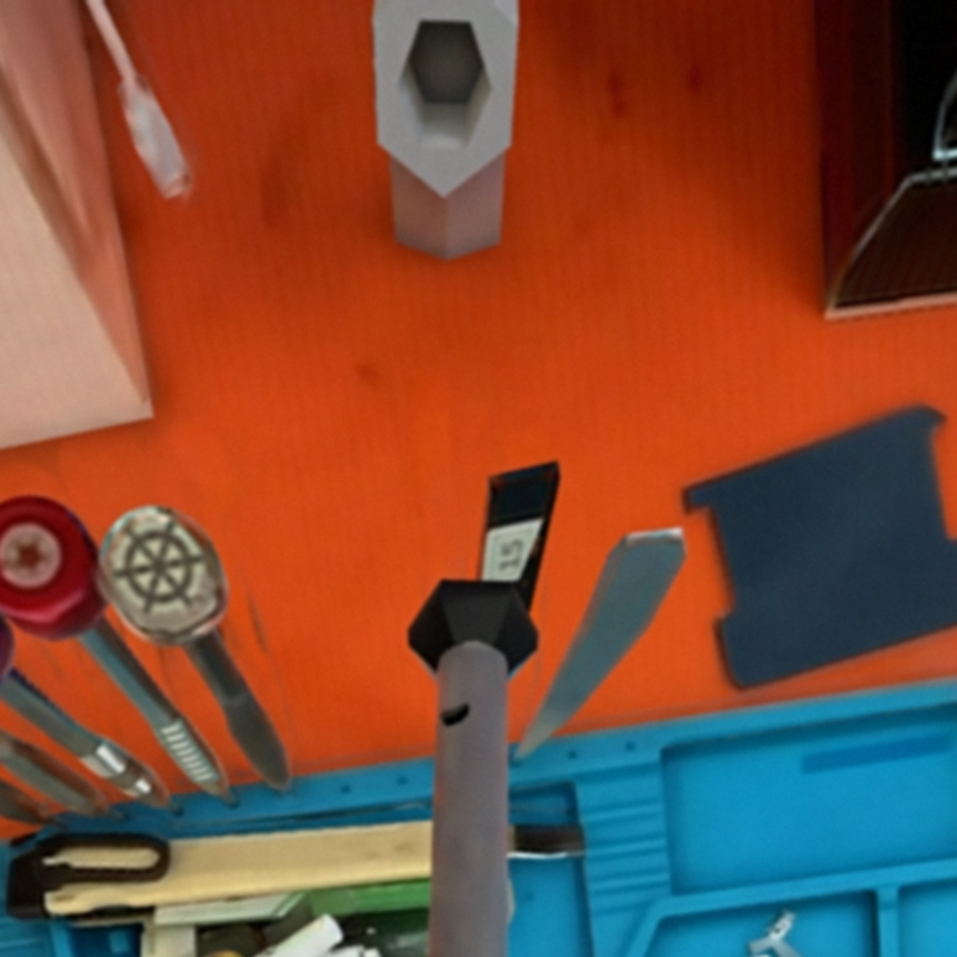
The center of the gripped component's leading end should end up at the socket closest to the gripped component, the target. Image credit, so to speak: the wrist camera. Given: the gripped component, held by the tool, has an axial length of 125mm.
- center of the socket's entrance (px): (444, 87)
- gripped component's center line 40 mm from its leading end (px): (468, 923)
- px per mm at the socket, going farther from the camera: 8.0
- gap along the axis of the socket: 145 mm
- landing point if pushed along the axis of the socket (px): (481, 88)
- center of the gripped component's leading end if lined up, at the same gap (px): (415, 622)
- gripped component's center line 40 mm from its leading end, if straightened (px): (469, 905)
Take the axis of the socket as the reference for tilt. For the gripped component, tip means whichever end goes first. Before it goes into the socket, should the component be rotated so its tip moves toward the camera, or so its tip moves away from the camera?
It should be rotated so its tip moves away from the camera.
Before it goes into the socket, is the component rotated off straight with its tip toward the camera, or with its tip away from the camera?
It's rotated with its tip toward the camera.
